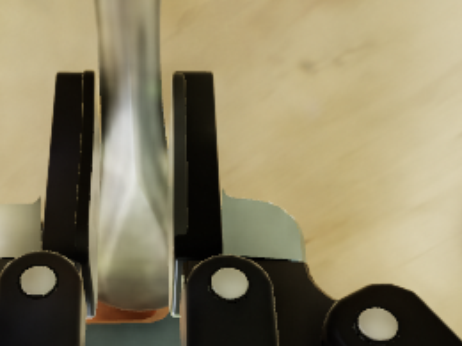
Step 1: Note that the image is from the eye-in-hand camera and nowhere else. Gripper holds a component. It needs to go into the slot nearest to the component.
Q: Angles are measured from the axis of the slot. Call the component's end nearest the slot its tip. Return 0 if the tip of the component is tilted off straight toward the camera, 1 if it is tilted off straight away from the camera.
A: 1
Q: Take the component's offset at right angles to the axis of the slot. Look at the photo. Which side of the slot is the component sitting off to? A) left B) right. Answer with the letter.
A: B
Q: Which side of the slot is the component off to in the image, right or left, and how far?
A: Right, 10.3 mm
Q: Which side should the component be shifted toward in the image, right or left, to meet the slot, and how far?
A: Left, 10.3 mm
